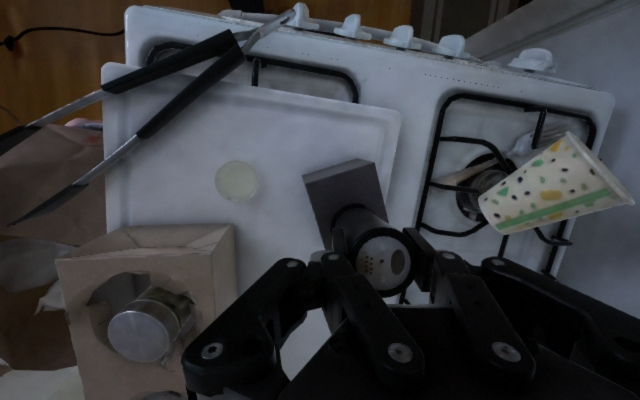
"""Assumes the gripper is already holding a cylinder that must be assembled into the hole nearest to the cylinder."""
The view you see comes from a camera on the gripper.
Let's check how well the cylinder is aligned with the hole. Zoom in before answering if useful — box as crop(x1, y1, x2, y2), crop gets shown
crop(290, 170, 440, 320)
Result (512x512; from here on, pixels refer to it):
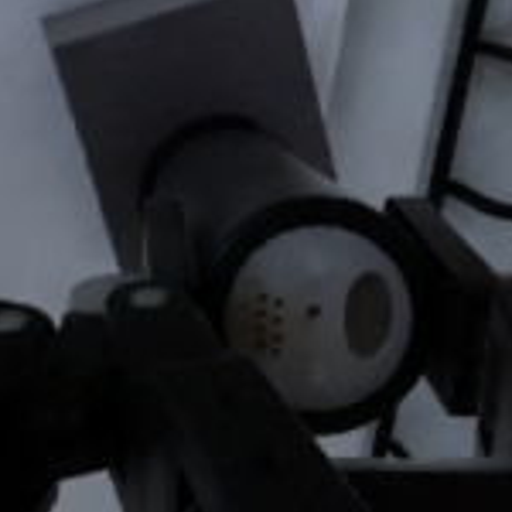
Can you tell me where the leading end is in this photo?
(230, 208)
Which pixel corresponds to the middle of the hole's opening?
(221, 196)
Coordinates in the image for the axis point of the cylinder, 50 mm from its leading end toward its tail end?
(264, 256)
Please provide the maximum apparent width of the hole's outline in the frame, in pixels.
169 px
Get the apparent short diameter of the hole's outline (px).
156 px
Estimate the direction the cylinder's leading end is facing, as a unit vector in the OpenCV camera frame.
[0.01, -0.07, 1.00]
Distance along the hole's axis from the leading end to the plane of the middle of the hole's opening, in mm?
5 mm
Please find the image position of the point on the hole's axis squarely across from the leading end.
(226, 202)
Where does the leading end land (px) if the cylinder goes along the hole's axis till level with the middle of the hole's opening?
(225, 202)
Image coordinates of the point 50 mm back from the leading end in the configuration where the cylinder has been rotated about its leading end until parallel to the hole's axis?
(295, 292)
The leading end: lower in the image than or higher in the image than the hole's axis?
lower
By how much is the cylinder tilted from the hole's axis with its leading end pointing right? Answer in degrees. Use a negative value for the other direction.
7.3
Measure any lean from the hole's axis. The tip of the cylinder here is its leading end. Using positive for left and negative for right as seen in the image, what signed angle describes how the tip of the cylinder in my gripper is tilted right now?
-7.3°
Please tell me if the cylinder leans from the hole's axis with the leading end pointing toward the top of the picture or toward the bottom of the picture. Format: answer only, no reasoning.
down
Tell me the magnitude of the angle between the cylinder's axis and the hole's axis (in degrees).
11.5°
